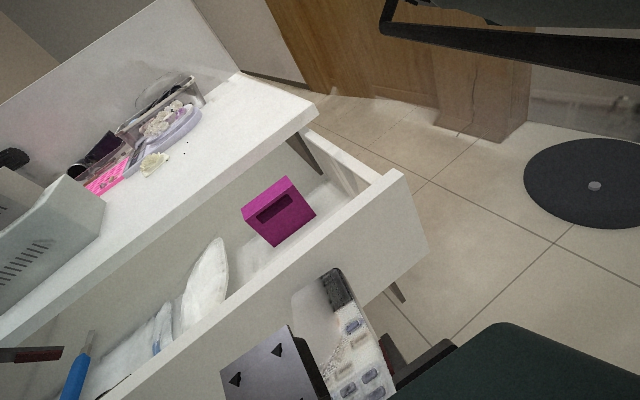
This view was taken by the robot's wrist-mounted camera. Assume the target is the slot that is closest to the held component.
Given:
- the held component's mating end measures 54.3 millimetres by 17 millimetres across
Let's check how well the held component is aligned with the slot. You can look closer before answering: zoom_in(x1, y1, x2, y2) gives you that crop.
zoom_in(200, 100, 500, 400)
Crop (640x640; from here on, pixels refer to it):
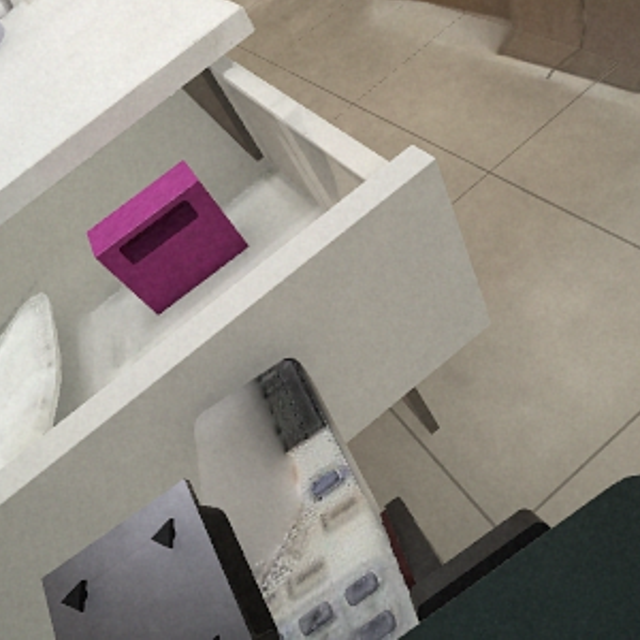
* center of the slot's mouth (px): [159, 232]
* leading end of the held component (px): [251, 395]
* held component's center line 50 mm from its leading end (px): [277, 480]
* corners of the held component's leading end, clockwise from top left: [196, 414], [286, 353], [304, 378], [216, 437]
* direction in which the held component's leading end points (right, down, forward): [-0.20, -0.29, 0.94]
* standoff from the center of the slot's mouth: 155 mm
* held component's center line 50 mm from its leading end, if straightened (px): [304, 496]
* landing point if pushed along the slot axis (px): [157, 220]
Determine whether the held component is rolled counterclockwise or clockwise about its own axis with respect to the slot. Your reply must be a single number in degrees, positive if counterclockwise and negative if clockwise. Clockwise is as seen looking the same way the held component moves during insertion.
-2
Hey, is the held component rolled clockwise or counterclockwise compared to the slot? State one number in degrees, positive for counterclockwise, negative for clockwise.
-2
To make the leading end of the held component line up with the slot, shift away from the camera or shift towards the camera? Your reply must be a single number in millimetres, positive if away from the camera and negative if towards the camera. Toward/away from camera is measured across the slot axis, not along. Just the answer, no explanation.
9
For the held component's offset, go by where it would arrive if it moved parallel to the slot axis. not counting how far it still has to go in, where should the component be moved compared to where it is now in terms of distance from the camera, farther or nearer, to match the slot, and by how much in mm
farther, 9 mm
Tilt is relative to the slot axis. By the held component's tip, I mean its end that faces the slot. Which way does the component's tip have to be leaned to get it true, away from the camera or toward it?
Toward
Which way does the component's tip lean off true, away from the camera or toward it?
Away
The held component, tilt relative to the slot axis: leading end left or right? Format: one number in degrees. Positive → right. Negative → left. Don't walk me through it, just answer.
7
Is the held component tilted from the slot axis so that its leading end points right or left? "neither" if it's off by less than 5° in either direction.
right
